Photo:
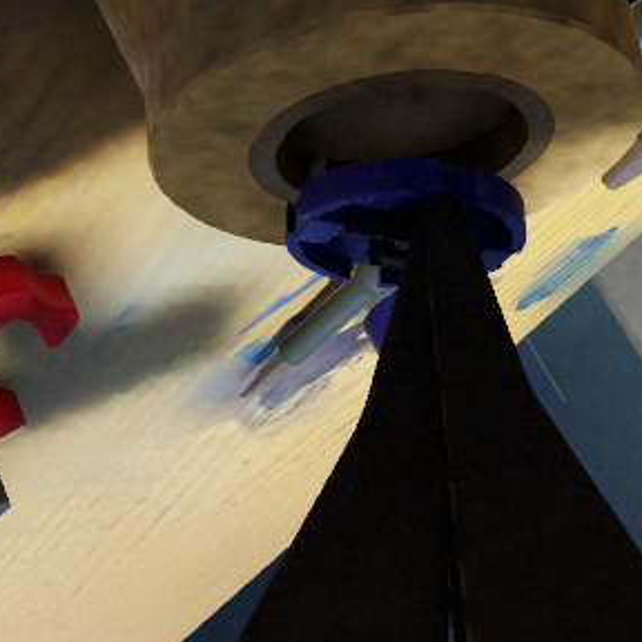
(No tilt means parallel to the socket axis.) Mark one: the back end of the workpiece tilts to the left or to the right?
left

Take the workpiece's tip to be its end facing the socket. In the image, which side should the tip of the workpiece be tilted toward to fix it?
Left
